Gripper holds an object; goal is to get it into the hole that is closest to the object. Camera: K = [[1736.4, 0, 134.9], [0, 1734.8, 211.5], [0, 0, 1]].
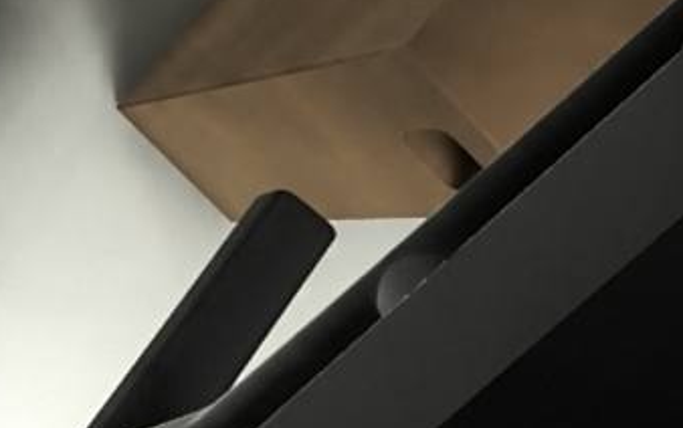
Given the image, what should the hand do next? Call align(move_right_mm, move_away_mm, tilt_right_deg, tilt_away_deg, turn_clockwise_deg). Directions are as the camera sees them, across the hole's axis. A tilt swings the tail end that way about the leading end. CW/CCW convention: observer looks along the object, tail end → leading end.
align(9.5, -1.5, -3, 0, 7)
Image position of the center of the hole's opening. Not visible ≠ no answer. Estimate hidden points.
(447, 160)
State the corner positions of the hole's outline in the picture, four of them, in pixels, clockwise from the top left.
(394, 132), (444, 126), (503, 189), (451, 191)
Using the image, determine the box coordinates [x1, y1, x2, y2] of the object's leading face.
[259, 185, 340, 238]
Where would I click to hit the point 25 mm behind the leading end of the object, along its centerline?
(174, 386)
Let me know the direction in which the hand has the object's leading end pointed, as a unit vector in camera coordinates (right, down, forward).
[0.58, -0.77, 0.26]
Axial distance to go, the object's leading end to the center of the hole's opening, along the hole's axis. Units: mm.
16 mm
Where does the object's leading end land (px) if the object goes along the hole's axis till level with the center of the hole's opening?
(380, 113)
